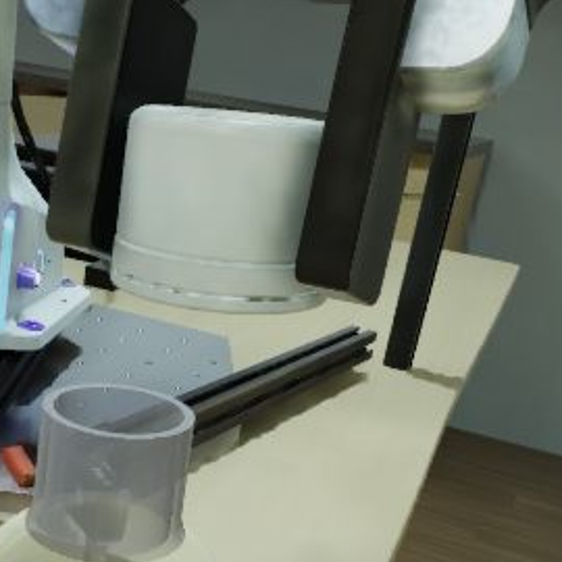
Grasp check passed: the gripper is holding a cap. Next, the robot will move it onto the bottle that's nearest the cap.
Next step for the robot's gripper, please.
Swing the cap's back end 3 degrees to the right, pivoting on its leading end. Shift the cap 13 mm to the left and 6 mm further from the camera. Then slide it straight on.
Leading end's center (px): (218, 289)
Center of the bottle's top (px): (120, 408)
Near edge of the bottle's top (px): (113, 437)
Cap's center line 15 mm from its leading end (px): (229, 182)
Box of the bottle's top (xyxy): [42, 382, 194, 438]
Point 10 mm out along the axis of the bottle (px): (126, 349)
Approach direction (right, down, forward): [-0.14, 0.90, 0.42]
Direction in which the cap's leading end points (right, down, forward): [-0.09, 0.90, 0.42]
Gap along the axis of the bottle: 23 mm
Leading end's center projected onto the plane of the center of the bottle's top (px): (196, 433)
